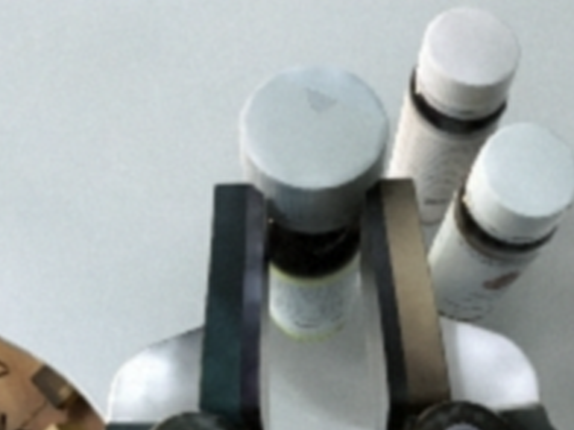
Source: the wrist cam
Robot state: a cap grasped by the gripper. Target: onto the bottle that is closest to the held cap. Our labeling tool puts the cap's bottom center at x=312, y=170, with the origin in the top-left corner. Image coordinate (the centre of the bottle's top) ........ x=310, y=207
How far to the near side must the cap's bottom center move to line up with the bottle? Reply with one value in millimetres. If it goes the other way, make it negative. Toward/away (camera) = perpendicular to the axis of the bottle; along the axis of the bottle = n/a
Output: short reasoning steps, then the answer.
Bottom at x=312, y=170, bottle at x=310, y=207
Gap along the axis ≈ 31.5 mm
Pushed straight on, it lands at x=312, y=240
Its miss has a component of 33.7 px to the near side
Scale that way ≈ 4.75 px/mm
Offset = 33.7 / 4.75 = 7.1 mm
Final answer: -7.1
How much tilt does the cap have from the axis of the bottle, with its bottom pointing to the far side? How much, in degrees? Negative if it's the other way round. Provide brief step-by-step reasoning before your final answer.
If it were straight, the cap would be seen about 26° from end-on
It's seen about 29° from end-on
Its top leans 29 - 26 = 3° to the far side, so its bottom points to the near side
Final answer: -3
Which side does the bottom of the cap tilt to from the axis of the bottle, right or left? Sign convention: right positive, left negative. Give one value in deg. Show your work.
Bottom at x=312, y=170
10 mm back along its center line: x=313, y=136
If it were straight, that would be at x=313, y=140
The difference has a component of 0.3 px right
At about 7.0 px/mm, that's 0.3 / 7.0 = 0.0 mm
Its top leans asin(0.0 / 10) = 0° that way
Final answer: 0
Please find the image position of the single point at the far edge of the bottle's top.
x=310, y=170
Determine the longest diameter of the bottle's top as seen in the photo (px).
81 px
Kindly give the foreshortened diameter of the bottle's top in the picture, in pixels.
74 px
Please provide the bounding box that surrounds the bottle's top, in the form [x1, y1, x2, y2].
[270, 170, 350, 245]
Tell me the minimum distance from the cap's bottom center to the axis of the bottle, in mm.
7.1 mm
